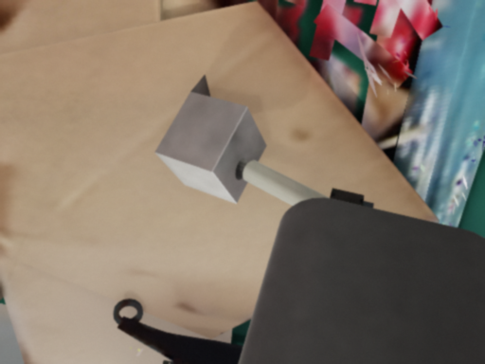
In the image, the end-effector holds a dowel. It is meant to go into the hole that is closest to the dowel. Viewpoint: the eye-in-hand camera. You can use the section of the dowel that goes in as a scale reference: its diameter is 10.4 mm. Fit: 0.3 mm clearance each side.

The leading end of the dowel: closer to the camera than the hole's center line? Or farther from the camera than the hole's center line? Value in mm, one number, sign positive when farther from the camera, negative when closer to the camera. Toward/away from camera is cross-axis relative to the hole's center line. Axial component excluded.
-4.8

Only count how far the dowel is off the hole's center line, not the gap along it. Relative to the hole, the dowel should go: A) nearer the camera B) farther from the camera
B

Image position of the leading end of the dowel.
[248, 169]

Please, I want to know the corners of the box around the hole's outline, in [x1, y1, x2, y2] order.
[235, 157, 247, 180]

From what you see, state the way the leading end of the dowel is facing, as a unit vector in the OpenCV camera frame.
[-0.79, -0.43, 0.43]

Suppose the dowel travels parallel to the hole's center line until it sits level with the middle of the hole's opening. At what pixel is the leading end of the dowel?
[237, 166]

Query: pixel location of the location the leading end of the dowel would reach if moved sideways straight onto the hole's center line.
[251, 172]
